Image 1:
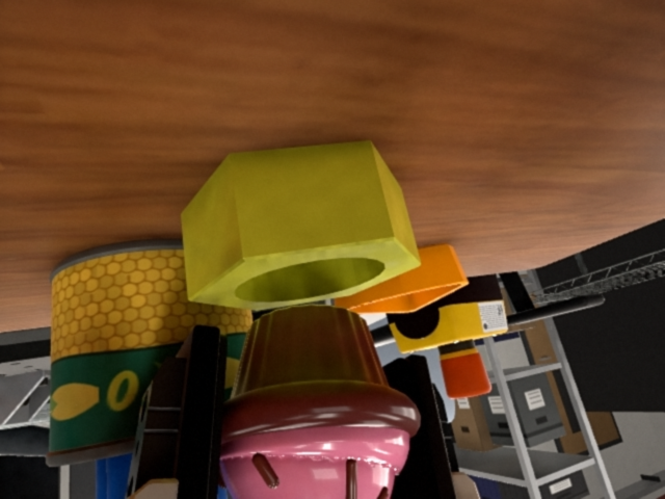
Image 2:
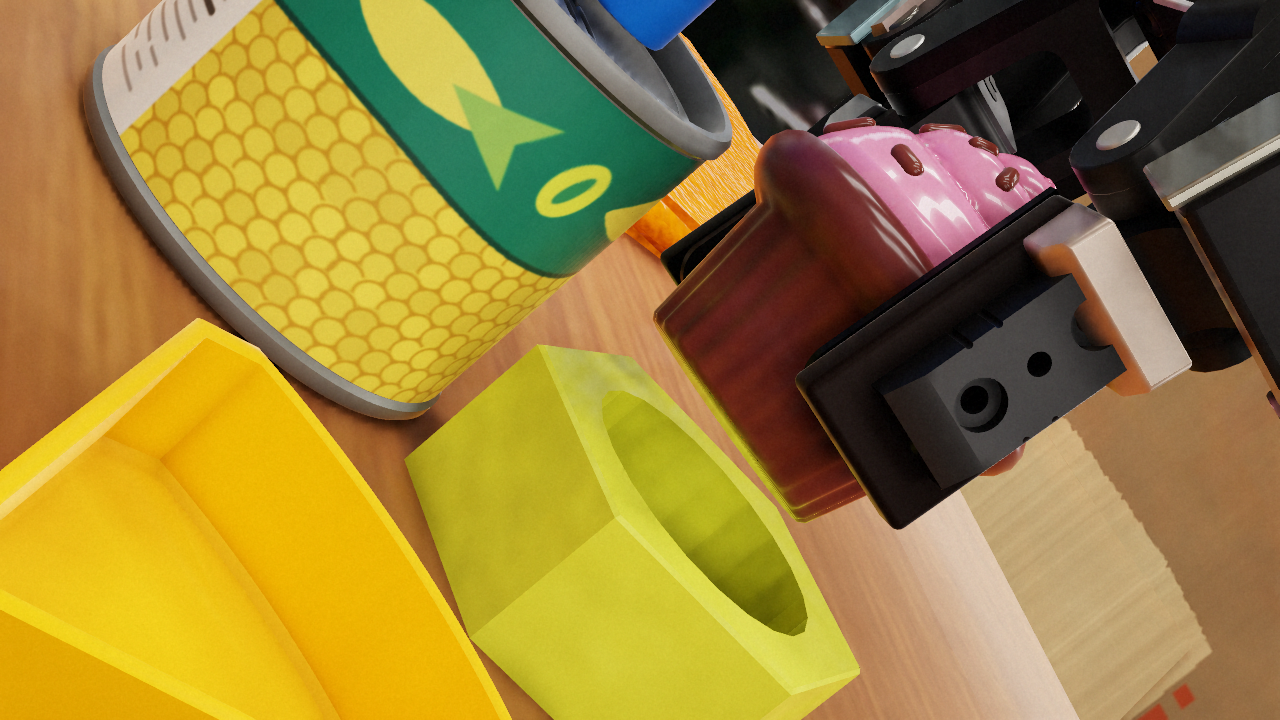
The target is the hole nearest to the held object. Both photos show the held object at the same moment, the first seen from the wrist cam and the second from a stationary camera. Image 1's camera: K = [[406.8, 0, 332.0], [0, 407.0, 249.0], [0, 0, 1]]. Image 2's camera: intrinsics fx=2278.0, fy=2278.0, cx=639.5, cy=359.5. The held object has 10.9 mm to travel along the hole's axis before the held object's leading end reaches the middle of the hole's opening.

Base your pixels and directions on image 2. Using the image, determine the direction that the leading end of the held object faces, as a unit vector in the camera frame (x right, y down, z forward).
[-0.82, 0.58, -0.03]
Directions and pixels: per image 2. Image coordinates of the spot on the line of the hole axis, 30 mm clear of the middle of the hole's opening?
[882, 367]
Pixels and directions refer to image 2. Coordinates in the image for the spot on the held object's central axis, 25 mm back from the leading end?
[883, 307]
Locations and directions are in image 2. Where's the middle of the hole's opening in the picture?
[706, 510]
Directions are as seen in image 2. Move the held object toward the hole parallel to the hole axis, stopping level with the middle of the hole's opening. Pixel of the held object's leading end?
[660, 473]
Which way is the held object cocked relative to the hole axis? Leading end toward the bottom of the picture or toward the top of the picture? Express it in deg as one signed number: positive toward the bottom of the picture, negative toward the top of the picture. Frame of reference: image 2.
-4
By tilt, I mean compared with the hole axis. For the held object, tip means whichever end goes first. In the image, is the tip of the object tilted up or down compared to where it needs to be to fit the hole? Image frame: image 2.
up
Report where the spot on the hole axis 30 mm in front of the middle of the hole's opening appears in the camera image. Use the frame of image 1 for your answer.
[332, 400]
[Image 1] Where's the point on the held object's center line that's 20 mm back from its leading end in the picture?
[311, 404]
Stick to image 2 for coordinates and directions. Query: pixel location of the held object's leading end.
[724, 420]
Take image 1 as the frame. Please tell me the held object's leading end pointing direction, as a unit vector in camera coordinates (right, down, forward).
[-0.08, -0.83, 0.55]
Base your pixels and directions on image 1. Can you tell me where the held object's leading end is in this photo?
[308, 329]
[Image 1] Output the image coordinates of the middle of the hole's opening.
[311, 282]
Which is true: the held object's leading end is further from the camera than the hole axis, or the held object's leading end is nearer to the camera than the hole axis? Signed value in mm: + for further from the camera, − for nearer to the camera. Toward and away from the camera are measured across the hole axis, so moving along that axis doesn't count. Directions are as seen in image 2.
-5.4
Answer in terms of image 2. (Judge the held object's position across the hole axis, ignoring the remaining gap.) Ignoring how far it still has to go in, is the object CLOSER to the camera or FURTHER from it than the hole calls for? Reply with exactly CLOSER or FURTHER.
CLOSER
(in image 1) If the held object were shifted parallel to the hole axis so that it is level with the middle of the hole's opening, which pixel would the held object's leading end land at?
[301, 291]
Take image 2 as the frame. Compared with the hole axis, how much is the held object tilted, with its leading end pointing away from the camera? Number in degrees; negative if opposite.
-17
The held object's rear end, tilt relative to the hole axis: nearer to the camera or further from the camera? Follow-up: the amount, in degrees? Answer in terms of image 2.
17 degrees further
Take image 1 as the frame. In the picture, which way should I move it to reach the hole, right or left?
right
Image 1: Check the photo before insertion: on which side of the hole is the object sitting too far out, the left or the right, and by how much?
The left, 2.9 mm
